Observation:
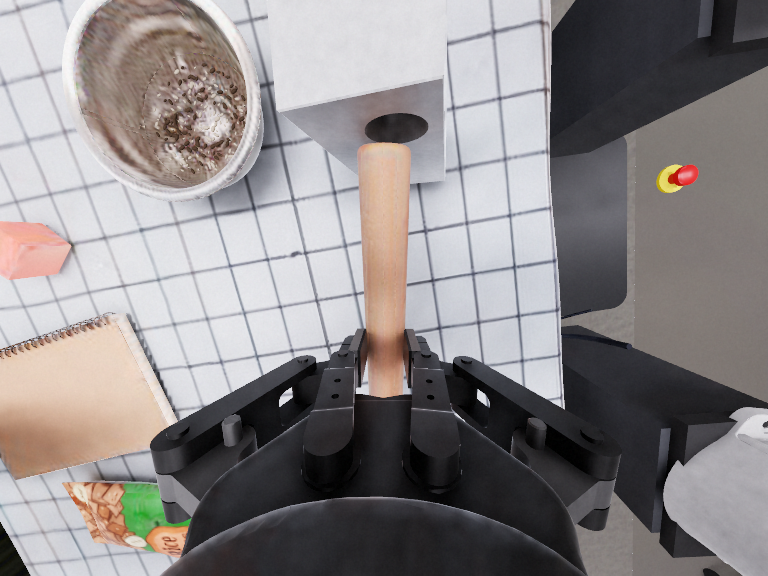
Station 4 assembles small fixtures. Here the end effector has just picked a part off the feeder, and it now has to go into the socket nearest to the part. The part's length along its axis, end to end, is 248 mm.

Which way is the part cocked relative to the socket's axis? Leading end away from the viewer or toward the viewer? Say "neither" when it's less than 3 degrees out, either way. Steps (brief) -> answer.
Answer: If it were straight, the part would be seen about 68° from end-on
It's seen about 81° from end-on
Its back end leans 81 - 68 = 13° away from the viewer, so its leading end points toward the viewer
=> Toward
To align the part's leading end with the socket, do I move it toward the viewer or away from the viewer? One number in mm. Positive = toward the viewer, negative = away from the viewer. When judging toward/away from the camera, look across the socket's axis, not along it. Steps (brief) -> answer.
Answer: Leading end at x=383, y=145, socket at x=396, y=130
Gap along the axis ≈ 4.5 mm
Pushed straight in, it lands at x=383, y=135
Its miss has a component of 4.8 px away from the viewer
Scale that way ≈ 1.03 px/mm
Offset = 4.8 / 1.03 = 4.7 mm
=> 4.7
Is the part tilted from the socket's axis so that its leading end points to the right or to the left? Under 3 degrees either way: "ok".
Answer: ok
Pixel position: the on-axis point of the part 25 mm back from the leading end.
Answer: x=384, y=199
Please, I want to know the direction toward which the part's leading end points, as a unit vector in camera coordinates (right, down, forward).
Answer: [-0.01, -0.92, -0.39]
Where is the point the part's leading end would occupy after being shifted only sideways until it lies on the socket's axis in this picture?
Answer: x=396, y=140
